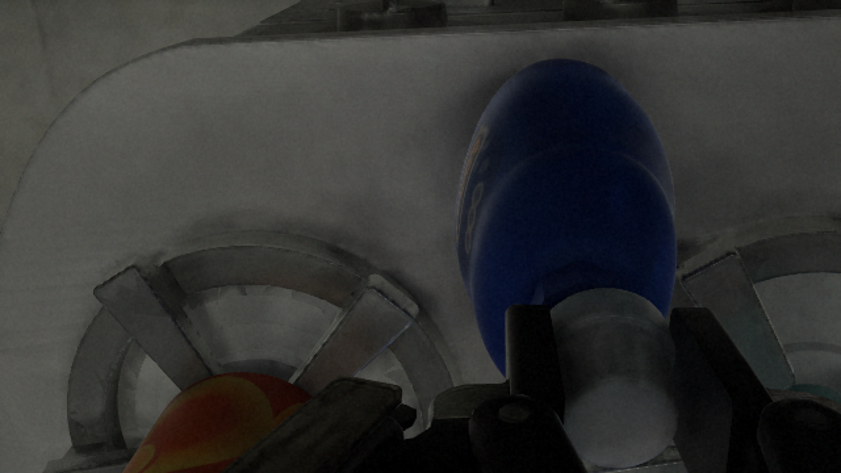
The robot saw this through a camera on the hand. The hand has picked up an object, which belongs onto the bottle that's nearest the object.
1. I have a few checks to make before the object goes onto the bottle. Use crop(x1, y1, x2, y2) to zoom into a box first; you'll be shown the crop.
crop(490, 180, 750, 440)
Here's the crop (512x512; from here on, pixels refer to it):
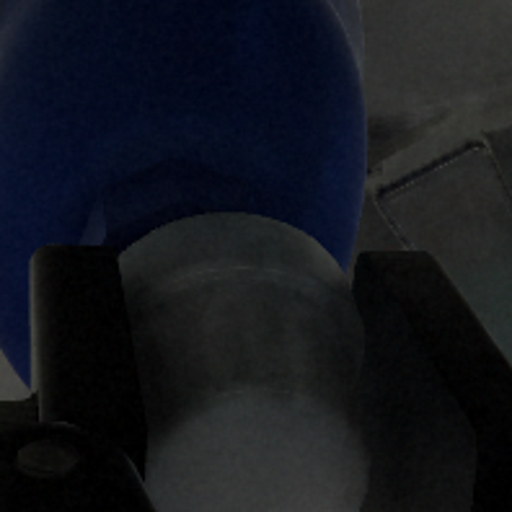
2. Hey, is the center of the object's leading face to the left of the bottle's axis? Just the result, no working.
no
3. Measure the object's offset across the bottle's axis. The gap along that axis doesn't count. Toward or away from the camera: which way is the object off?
Away from the camera
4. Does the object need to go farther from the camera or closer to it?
Closer to the camera, by 2.2 mm.
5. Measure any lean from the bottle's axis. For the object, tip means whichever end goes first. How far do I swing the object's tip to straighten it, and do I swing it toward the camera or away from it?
8°, away from the camera
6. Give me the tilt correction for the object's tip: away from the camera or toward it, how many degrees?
Away from the camera, 8°
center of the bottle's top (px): [183, 296]
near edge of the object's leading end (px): [195, 211]
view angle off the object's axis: 34°
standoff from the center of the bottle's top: 2.9 mm
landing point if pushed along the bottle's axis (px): [216, 311]
